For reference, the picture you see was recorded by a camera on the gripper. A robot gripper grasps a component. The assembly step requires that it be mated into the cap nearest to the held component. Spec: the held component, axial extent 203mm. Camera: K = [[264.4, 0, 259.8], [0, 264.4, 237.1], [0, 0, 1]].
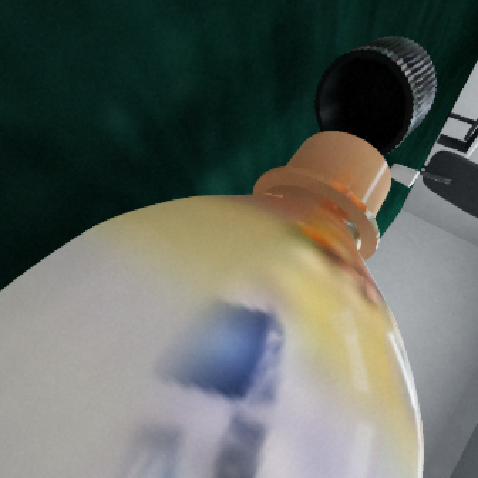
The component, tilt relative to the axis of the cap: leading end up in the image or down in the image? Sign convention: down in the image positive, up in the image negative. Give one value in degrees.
-13.3
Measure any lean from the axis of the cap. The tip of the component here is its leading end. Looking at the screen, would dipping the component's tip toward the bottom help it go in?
Yes
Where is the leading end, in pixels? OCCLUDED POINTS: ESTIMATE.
(340, 173)
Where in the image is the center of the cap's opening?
(358, 111)
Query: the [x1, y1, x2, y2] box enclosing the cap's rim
[320, 58, 406, 154]
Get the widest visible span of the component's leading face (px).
98
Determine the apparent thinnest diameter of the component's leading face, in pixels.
69
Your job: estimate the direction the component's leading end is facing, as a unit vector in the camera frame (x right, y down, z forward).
[0.54, -0.76, 0.37]
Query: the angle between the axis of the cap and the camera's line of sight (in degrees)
34.2
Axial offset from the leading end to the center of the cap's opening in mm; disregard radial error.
19.7 mm
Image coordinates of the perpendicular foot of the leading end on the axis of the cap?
(317, 141)
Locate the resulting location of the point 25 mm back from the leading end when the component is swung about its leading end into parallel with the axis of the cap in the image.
(277, 229)
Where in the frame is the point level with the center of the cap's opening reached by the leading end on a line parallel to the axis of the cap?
(378, 140)
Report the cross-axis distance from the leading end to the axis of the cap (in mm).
10.1
